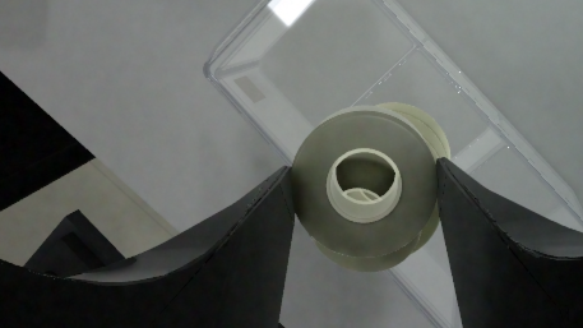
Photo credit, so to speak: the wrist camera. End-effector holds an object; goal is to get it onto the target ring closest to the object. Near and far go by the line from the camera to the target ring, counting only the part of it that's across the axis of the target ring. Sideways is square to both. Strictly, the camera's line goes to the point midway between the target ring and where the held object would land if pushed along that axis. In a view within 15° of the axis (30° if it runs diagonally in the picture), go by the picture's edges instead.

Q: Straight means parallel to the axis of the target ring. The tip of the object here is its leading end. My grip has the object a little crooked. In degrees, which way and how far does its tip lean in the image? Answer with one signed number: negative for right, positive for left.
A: 7°
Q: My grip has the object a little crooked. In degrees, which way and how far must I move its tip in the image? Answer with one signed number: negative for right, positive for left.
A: -7°
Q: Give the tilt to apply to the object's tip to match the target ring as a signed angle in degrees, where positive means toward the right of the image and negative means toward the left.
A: +7°
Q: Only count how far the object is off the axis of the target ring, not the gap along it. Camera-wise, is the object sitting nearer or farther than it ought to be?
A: nearer
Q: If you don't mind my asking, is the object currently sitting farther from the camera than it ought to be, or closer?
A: closer
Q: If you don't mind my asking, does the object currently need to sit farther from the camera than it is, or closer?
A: farther
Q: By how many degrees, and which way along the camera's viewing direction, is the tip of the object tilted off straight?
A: 13° away from the camera
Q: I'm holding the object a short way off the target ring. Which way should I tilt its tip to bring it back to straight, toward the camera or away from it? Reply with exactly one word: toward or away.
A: toward
